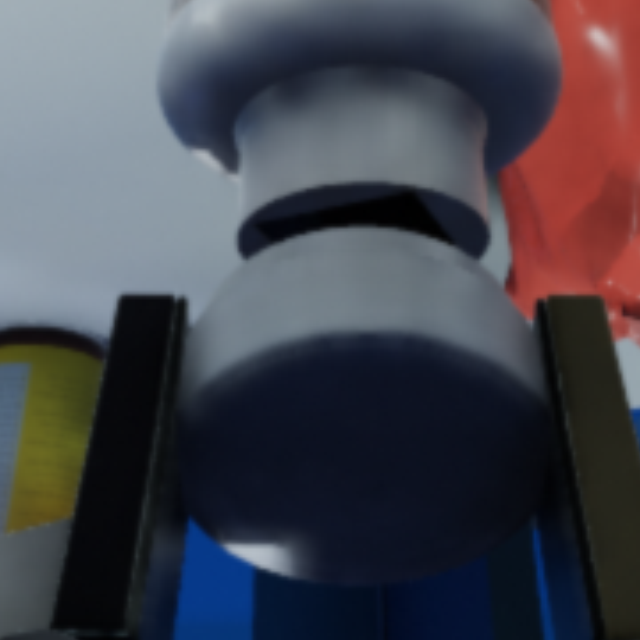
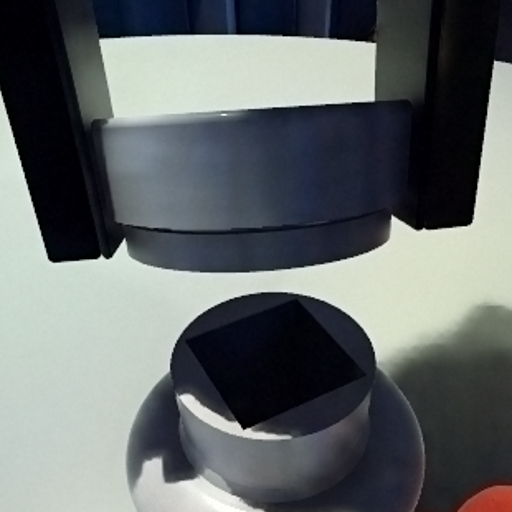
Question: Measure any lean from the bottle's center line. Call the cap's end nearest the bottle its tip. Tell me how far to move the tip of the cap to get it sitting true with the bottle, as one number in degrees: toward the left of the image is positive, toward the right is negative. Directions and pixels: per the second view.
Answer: 2°
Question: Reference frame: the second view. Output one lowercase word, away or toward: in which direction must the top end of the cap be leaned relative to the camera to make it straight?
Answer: toward
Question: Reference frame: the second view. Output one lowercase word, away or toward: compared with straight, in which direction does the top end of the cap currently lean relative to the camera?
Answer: away
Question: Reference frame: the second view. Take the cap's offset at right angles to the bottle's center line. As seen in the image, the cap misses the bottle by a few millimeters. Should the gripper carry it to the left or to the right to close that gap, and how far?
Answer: To the right, 1.5 mm
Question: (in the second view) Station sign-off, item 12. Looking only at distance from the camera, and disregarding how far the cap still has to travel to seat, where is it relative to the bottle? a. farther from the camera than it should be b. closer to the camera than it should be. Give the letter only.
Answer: a
